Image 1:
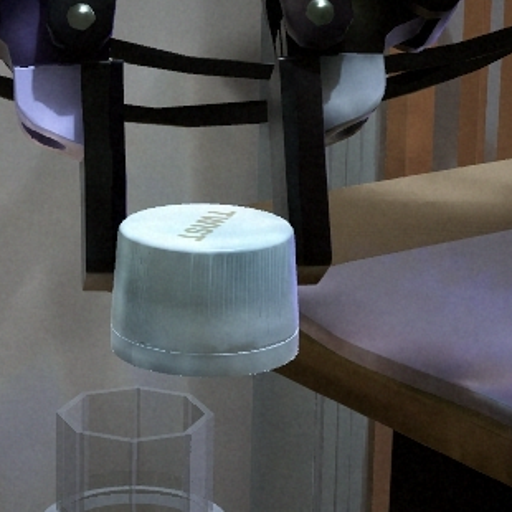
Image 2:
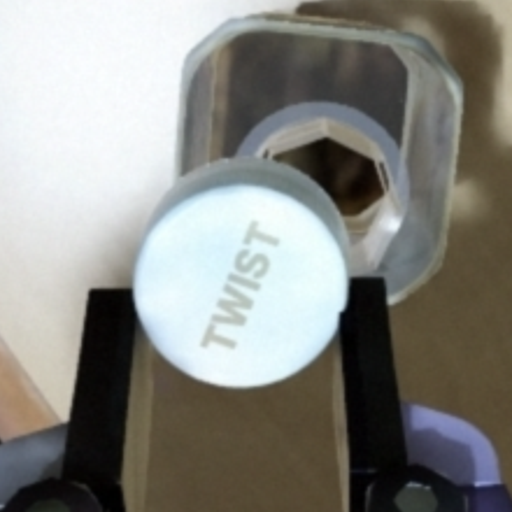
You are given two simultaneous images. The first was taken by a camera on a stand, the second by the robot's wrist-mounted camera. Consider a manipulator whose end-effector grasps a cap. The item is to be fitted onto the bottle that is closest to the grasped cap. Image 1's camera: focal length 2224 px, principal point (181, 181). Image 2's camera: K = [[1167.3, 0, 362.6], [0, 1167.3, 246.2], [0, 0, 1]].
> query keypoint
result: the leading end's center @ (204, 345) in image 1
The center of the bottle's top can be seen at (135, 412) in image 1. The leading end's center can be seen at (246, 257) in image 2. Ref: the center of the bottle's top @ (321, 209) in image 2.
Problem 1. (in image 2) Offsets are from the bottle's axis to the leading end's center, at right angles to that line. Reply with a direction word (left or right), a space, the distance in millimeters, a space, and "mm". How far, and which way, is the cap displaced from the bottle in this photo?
left 12.0 mm
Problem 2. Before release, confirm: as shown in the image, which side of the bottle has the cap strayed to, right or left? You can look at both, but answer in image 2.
Left
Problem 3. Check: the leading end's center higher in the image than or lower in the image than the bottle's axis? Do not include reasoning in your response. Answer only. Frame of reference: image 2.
Lower
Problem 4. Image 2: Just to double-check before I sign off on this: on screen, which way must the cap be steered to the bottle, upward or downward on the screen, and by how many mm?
Upward, 5.7 mm
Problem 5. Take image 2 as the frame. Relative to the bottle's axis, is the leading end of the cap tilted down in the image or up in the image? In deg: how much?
0°
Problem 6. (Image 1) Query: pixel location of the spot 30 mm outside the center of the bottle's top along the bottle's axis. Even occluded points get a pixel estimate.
(137, 243)
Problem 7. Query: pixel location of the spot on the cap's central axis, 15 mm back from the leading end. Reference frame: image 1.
(206, 262)
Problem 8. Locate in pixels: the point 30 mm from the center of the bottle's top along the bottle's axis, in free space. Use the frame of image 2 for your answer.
(327, 246)
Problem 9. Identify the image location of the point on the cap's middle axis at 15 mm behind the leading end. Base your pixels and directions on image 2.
(241, 279)
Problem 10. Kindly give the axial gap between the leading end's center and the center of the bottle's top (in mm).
9.9
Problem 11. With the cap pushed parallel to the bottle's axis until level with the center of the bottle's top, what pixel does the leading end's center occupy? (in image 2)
(248, 244)
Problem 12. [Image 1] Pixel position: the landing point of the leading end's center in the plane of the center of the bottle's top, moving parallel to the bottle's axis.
(203, 400)
